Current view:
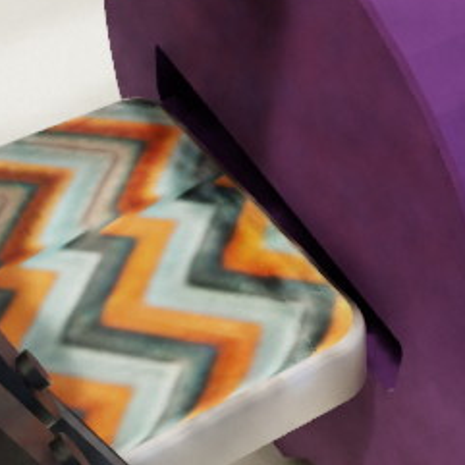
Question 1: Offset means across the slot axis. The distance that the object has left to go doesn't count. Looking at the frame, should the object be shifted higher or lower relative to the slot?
Higher
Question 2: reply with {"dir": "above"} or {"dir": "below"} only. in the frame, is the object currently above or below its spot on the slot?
{"dir": "below"}
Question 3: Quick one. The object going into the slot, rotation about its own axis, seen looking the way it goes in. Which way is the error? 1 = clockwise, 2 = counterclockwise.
2
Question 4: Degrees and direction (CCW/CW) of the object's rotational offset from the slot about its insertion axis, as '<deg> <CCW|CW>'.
11 CCW
